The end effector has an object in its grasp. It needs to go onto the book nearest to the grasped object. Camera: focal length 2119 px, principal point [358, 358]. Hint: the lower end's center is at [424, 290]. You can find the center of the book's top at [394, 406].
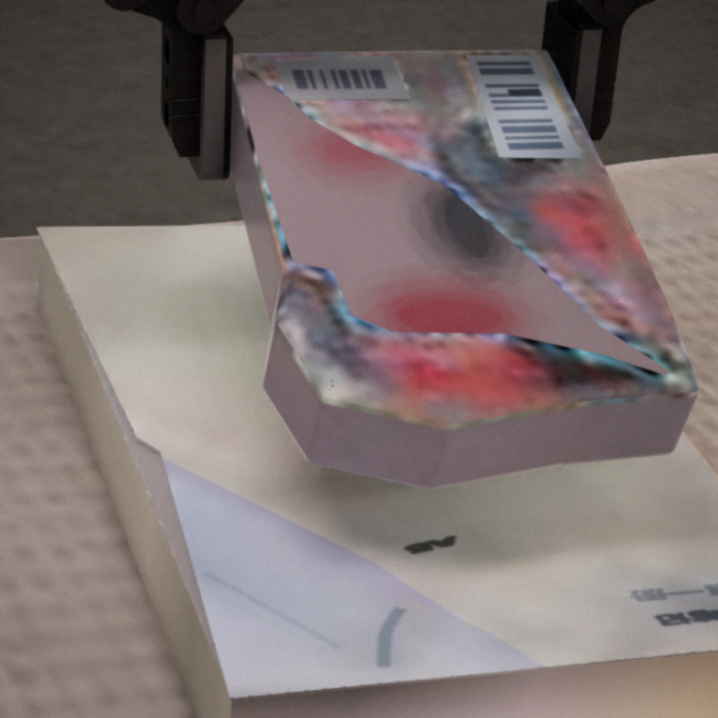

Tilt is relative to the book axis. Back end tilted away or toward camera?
toward
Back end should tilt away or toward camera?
away
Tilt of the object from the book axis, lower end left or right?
left
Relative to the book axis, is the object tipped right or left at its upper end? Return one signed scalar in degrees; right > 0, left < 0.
5
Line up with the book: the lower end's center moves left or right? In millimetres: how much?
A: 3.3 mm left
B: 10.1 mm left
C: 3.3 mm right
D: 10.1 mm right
A
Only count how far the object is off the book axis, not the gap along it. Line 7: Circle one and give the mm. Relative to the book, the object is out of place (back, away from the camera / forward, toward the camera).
Forward, toward the camera, 8.5 mm
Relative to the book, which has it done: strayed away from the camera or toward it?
toward
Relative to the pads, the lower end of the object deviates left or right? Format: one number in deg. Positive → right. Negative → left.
-2
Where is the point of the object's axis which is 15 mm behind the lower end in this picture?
[437, 244]
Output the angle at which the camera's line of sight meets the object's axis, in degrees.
47
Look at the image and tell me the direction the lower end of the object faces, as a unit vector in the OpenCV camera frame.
[-0.17, 0.69, 0.71]
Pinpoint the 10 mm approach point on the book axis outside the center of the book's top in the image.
[399, 371]
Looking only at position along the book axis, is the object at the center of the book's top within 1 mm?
no
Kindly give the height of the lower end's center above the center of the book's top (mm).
37.3
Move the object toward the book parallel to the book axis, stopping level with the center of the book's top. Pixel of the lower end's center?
[405, 425]
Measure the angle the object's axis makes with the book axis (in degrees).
17
